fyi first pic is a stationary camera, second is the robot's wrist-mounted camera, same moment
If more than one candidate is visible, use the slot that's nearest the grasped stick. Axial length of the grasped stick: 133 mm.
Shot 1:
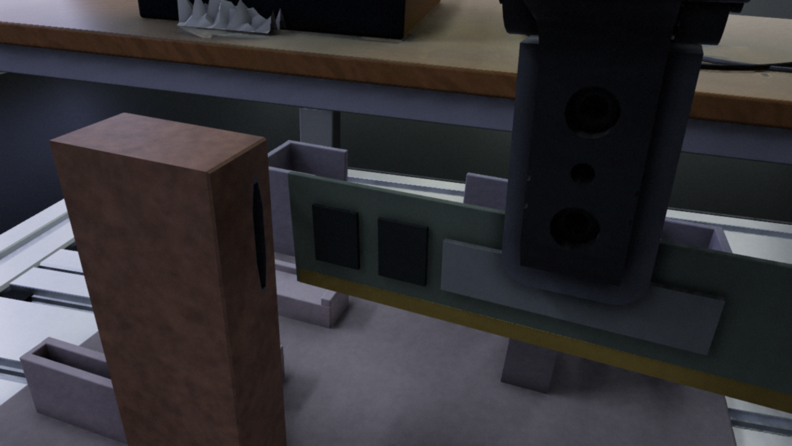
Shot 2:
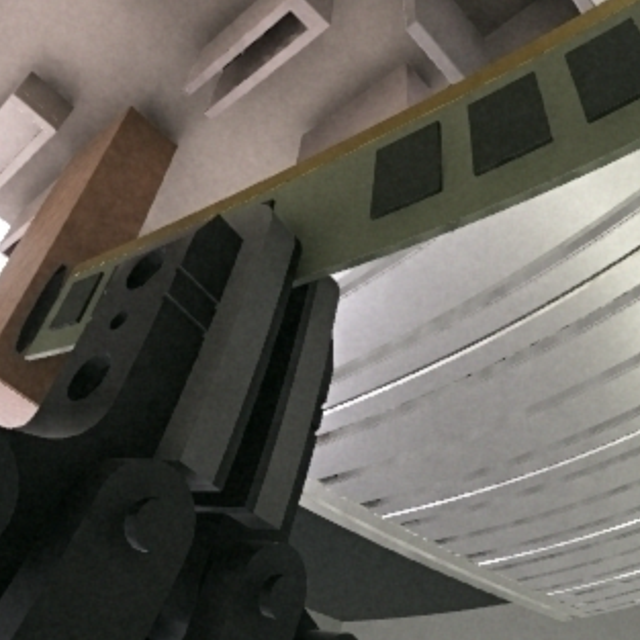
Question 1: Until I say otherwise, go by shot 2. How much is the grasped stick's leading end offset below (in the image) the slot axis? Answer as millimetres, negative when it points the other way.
+2.0

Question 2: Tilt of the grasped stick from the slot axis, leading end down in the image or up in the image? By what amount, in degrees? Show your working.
Leading end at (53, 311)
50 mm back along its center line: (228, 246)
If it were straight, that would be at (214, 219)
The difference has a component of 30.9 px down in the image
At about 6.41 px/mm, that's 30.9 / 6.41 = 4.8 mm
Its tail end leans asin(4.8 / 50) = 6° that way, so its leading end points up in the image
=> up, 6°

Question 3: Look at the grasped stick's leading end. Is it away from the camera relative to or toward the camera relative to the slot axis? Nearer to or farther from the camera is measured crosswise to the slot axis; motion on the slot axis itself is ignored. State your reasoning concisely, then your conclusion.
Shot 2: leading end at (53, 311), slot at (42, 307)
Shot 1: leading end at (293, 228), slot at (259, 238)
Let g be the gap along the axis, d the offset away from shot 2's camera, and s the offset downward in shot 2
s ≈ 2.0 mm
In shot 2 it looks 1.5 mm out along the axis: 0.56 g + 0.83 d - 0.01 s = 1.5
In shot 1 it looks 6.2 mm out along the axis: 0.88 g + 0.06 d - 0.47 s = 6.2
Solving: g = 8.4 mm, d = -3.8 mm
=> toward
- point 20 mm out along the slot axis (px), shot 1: (345, 257)
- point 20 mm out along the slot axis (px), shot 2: (90, 279)
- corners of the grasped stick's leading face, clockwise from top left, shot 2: (74, 266), (79, 269), (29, 360), (24, 356)
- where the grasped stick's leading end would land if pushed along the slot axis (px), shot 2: (34, 321)
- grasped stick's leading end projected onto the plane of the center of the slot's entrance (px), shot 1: (258, 220)

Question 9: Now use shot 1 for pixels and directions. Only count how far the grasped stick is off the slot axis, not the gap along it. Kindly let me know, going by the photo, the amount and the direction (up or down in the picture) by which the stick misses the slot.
Up, 3.6 mm
